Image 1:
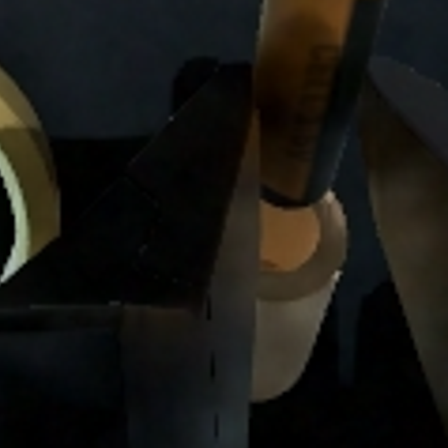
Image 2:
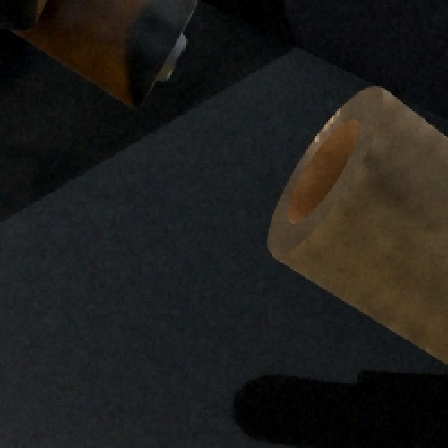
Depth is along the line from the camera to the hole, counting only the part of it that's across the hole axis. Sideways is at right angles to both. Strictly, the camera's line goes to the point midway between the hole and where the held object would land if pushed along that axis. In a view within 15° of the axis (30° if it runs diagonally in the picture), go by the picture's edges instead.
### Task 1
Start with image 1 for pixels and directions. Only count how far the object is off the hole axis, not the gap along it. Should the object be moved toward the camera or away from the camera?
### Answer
away from the camera

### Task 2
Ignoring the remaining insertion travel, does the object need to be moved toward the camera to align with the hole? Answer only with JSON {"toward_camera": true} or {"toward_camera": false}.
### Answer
{"toward_camera": false}

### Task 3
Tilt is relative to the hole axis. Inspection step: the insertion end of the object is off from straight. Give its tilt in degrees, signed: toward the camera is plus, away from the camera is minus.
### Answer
2°

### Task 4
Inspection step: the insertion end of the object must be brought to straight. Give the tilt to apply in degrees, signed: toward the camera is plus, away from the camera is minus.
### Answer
-2°

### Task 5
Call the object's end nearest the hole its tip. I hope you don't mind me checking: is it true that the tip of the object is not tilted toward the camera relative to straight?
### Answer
No
